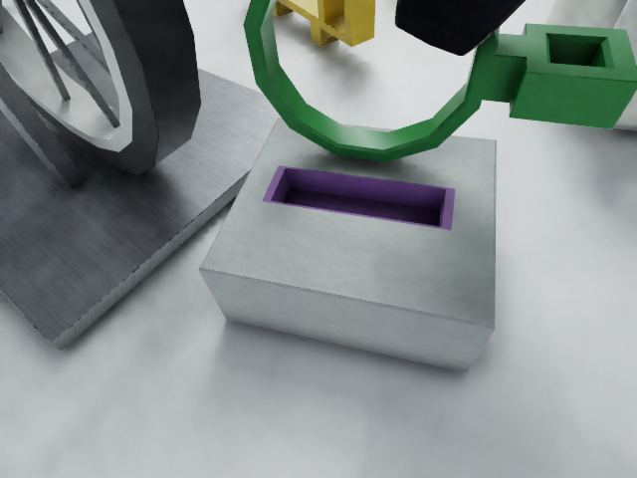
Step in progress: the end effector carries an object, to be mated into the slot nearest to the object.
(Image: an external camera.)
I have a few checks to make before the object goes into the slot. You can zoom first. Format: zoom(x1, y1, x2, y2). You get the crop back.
zoom(170, 0, 510, 340)
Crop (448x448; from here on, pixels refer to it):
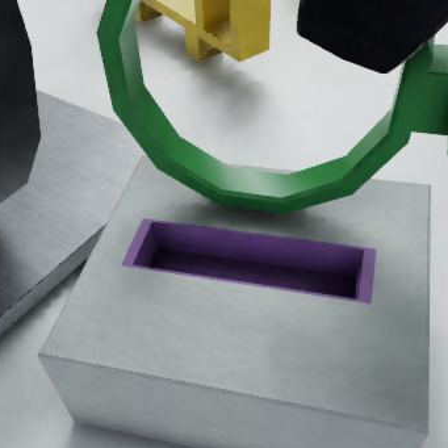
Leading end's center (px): (254, 195)
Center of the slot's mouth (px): (247, 257)
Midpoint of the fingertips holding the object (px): (358, 22)
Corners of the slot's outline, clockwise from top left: (151, 221), (364, 249), (358, 299), (132, 264)
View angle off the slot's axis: 44°
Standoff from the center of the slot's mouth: 3.3 mm
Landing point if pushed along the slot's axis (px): (254, 204)
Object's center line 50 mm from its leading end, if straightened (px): (258, 12)
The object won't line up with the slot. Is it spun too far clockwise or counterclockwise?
It's spun 2° too far clockwise.
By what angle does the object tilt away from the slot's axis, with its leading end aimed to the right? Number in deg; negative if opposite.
0
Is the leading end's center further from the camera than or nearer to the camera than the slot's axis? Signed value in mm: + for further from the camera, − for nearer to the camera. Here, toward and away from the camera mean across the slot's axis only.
21.3
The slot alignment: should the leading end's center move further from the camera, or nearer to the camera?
Nearer
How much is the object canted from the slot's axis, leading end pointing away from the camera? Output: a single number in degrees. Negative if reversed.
1
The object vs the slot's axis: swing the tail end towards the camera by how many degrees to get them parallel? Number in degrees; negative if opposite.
-1
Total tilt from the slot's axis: 1°
